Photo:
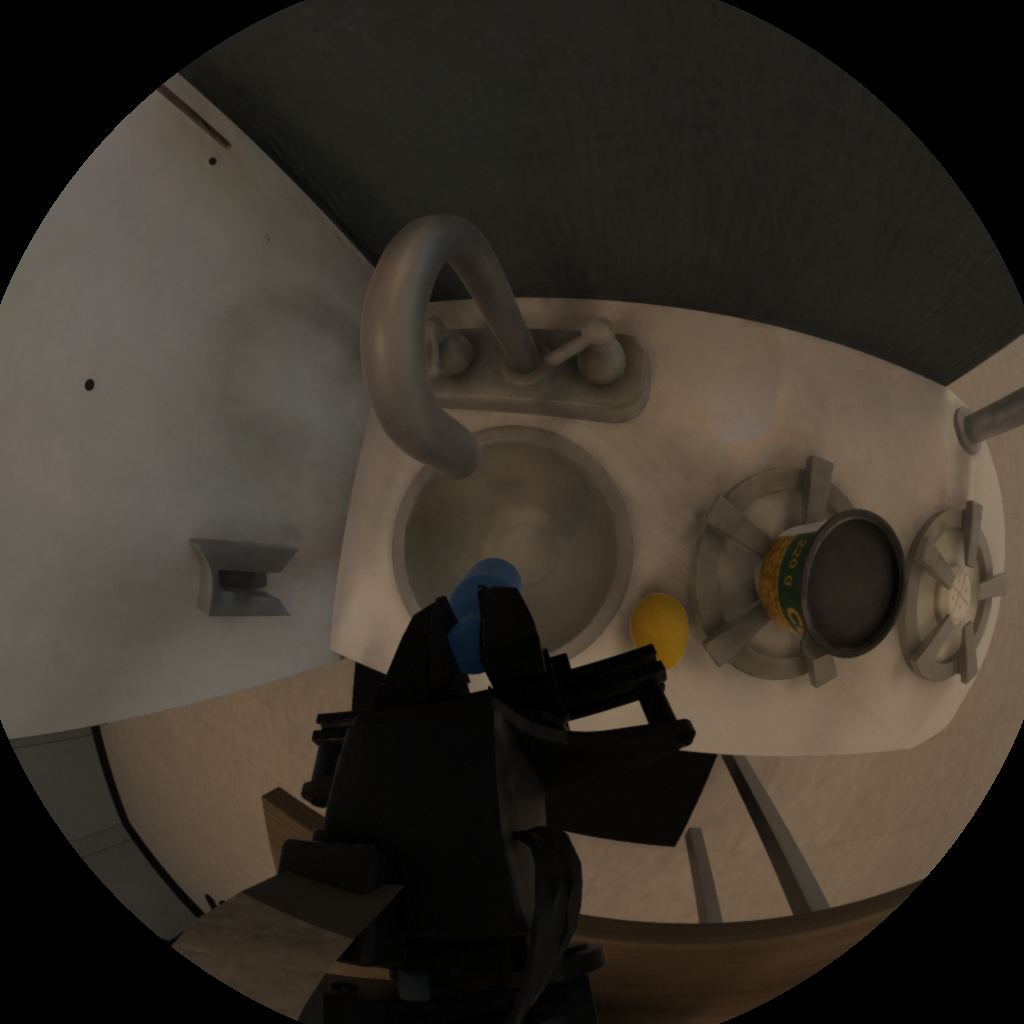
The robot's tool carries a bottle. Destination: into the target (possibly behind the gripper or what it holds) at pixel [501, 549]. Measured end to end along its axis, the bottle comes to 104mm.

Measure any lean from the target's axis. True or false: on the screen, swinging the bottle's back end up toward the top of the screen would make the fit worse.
False
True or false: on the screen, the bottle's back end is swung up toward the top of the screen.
False
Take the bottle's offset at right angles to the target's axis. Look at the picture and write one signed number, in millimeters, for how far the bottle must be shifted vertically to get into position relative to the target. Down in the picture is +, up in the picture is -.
-20.9 mm
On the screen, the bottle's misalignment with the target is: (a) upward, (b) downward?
(b) downward
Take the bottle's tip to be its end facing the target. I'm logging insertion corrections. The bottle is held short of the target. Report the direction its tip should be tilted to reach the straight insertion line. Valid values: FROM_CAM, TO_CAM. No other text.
TO_CAM
